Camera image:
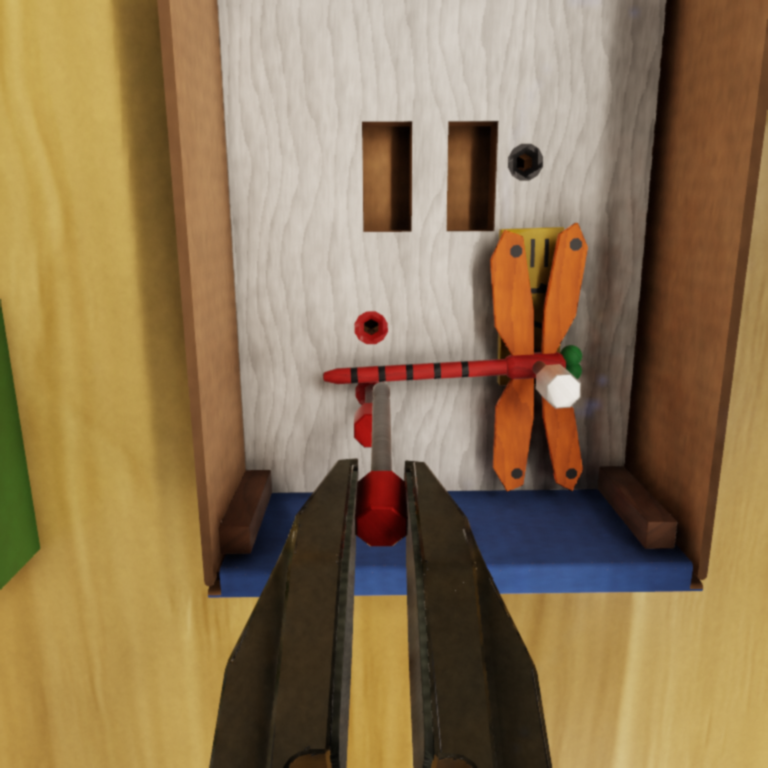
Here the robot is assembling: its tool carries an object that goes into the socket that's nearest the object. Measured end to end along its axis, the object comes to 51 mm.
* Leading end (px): (381, 384)
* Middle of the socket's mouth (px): (371, 327)
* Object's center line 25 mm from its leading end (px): (381, 443)
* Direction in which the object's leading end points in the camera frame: [0.00, -0.48, 0.88]
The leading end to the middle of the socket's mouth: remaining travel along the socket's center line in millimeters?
Hard to tell from nearly end-on: probably 33 to 55 mm. A look from the side would help.
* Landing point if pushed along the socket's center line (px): (379, 345)
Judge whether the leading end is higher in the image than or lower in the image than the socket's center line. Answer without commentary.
Lower
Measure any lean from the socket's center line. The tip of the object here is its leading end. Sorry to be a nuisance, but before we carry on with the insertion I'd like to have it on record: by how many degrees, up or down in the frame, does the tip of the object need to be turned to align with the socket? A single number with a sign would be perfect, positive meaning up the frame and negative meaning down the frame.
-13.9°
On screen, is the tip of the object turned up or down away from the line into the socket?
up
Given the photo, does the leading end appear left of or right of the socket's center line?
Right
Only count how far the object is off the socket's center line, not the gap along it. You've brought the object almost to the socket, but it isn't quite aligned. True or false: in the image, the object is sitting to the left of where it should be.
False
